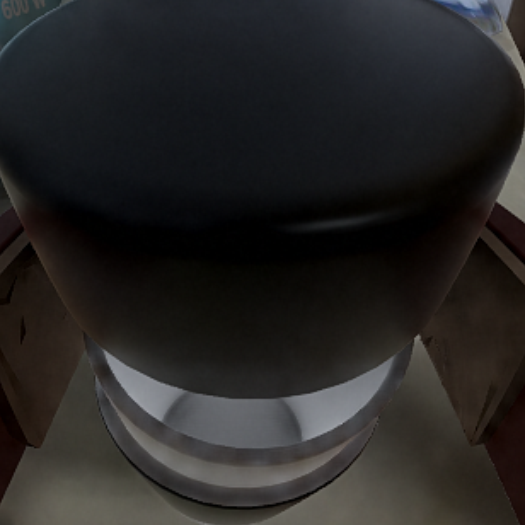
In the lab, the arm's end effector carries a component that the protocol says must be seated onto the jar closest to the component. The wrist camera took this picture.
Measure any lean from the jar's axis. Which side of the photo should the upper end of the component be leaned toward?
The right.

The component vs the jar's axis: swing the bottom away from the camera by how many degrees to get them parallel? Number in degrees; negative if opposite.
-1

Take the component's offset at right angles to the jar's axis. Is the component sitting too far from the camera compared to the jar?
Yes

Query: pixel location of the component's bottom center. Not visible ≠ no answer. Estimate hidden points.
(252,200)

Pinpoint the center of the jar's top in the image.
(251,294)

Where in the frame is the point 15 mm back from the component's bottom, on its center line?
(253,92)

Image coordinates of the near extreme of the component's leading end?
(226,400)

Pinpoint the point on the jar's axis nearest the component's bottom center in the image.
(257,253)

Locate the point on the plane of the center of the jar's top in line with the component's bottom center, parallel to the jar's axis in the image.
(248,243)
